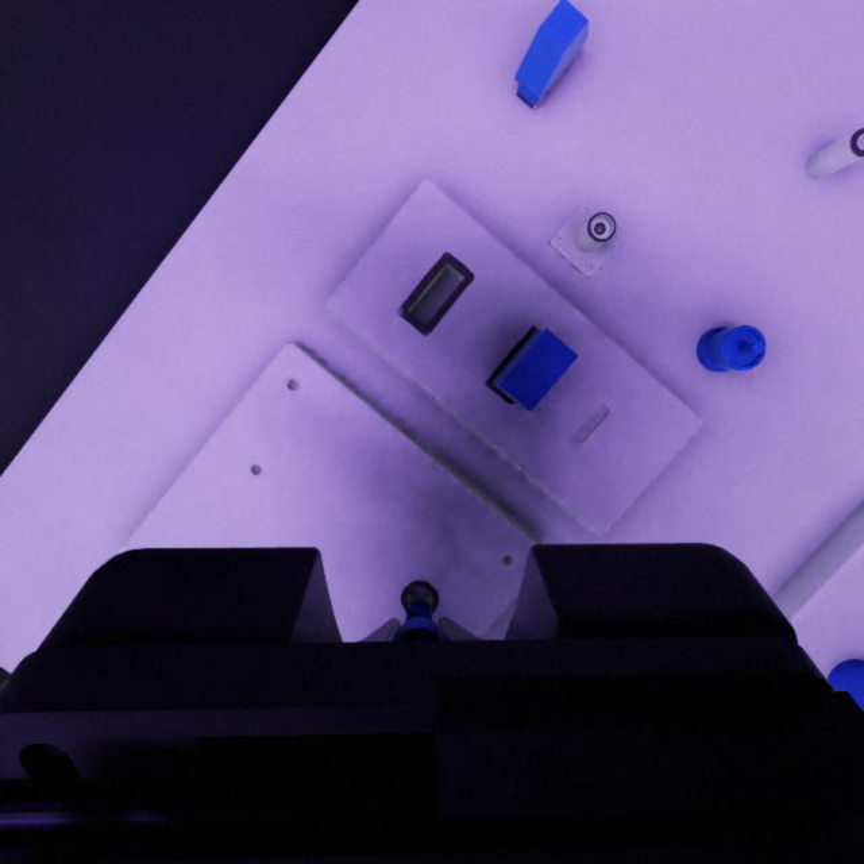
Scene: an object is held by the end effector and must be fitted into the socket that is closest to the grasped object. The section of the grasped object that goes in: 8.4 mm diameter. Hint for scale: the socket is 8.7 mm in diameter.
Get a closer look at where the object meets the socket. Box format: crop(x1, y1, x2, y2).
crop(340, 560, 480, 700)
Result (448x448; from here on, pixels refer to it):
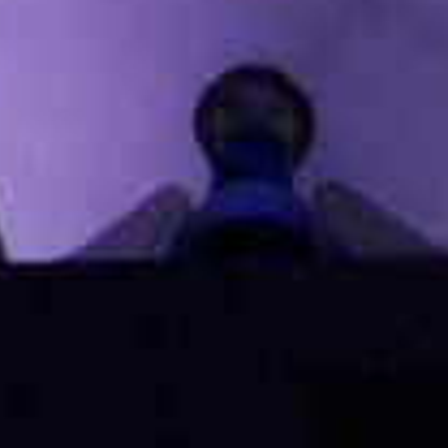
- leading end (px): (250, 162)
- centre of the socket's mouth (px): (254, 124)
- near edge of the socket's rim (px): (256, 84)
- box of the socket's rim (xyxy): [212, 84, 296, 164]
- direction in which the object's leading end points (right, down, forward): [-0.03, -0.05, 1.00]
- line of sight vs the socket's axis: 25°
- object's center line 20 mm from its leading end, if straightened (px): (245, 262)
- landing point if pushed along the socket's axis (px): (251, 150)

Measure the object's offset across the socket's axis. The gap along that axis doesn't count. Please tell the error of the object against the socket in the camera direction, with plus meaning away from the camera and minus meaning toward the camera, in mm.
+3 mm

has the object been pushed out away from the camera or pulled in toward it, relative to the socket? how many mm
pushed out away from the camera, 3 mm

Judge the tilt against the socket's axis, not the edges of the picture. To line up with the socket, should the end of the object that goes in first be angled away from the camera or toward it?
toward

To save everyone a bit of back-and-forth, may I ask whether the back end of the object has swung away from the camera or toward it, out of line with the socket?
Toward

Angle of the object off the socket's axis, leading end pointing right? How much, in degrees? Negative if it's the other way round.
-1

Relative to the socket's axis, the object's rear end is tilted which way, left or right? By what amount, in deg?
right, 1°
